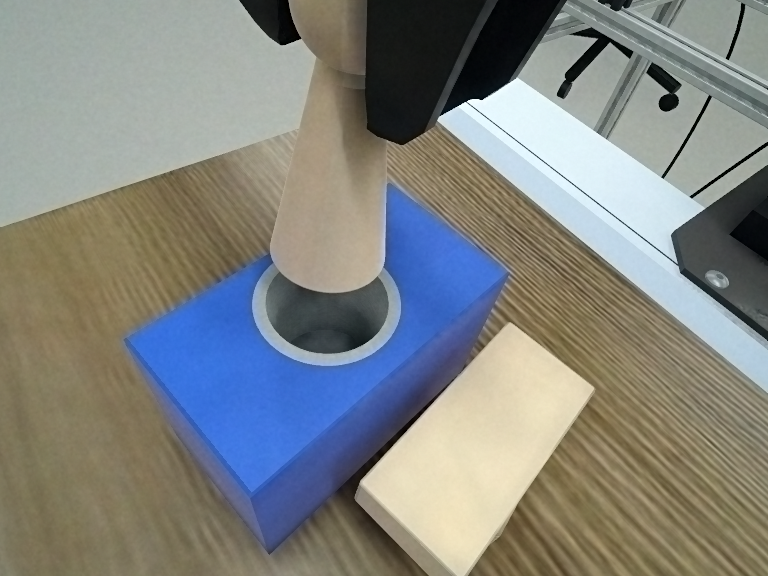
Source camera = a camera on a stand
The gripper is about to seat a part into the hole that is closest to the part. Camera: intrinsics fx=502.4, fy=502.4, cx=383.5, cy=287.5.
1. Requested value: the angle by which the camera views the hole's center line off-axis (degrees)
36

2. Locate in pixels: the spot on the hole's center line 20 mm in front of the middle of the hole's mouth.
(330, 244)

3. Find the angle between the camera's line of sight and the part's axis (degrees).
46

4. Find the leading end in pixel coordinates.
(328, 251)

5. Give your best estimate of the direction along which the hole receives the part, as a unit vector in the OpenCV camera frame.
[-0.12, 0.61, 0.79]

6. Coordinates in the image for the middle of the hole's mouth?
(328, 300)

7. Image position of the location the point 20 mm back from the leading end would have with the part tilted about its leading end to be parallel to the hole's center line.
(331, 179)

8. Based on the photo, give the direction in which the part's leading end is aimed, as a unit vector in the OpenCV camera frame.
[-0.17, 0.67, 0.72]

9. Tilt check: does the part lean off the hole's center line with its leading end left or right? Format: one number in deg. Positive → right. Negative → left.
-4

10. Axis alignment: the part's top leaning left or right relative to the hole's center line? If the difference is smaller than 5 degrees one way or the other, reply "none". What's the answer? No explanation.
none

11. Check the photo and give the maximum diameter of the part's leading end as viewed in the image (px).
115

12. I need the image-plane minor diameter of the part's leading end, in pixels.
79

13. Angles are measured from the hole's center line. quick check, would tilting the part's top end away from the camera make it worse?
yes

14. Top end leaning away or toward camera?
away
